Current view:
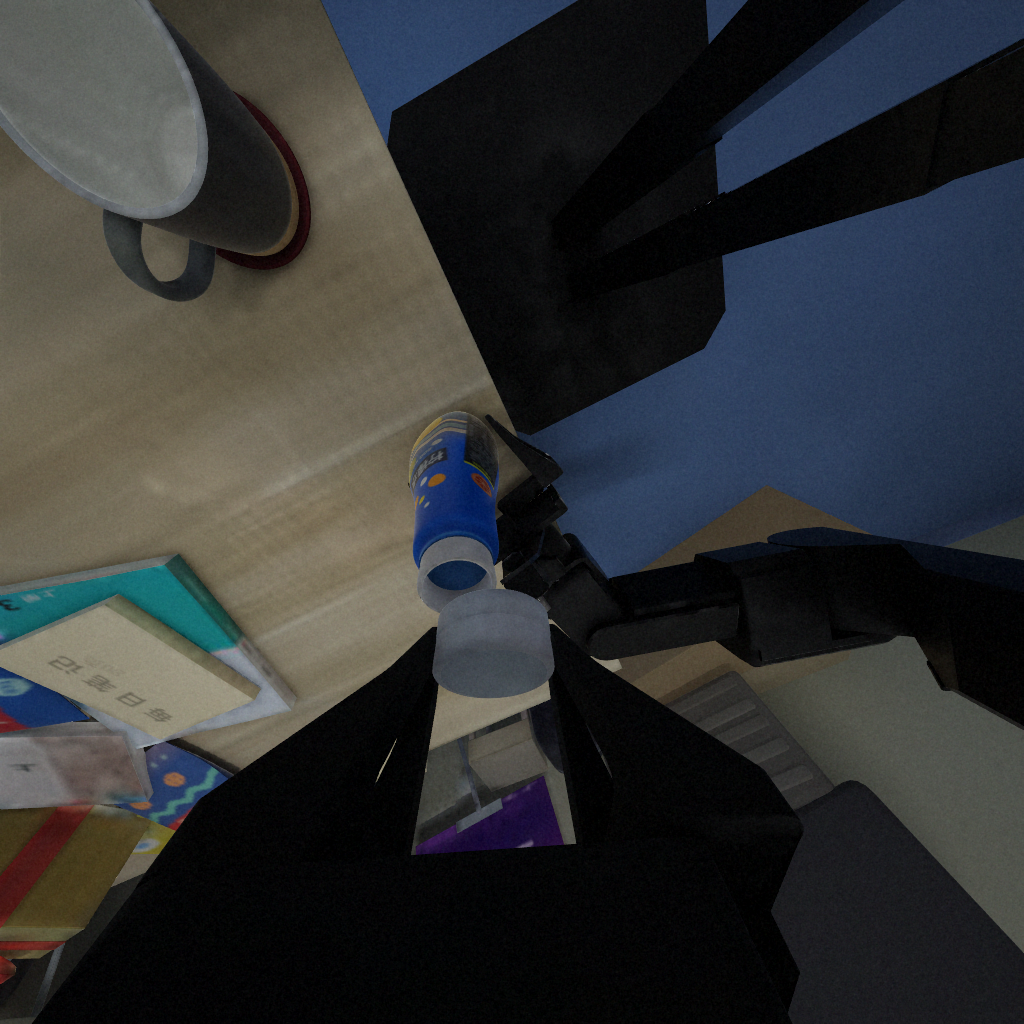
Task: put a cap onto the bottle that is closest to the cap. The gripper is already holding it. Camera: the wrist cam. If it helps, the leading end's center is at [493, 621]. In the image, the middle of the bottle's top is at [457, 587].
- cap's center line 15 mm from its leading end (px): [494, 660]
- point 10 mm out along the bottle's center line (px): [458, 604]
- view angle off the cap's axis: 58.6°
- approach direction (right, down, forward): [-0.16, -0.48, 0.86]
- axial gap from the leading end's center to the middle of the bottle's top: 2.4 cm
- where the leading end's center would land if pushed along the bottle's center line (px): [487, 578]
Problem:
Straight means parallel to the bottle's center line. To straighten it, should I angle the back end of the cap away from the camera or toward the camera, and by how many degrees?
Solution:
Toward the camera, 10.7 degrees
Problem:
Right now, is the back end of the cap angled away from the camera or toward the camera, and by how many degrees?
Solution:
Away from the camera, 10.7 degrees
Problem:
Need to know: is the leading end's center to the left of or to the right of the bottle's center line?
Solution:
right
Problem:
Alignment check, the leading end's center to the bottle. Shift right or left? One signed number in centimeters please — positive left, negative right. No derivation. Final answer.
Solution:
1.3
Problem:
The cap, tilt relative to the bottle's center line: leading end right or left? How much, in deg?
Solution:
6.3° right
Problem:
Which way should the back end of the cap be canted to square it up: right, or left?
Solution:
It should be canted right.
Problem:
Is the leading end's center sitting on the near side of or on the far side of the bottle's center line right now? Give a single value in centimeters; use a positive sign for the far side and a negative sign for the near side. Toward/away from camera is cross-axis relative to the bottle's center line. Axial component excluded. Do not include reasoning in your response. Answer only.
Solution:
-0.3
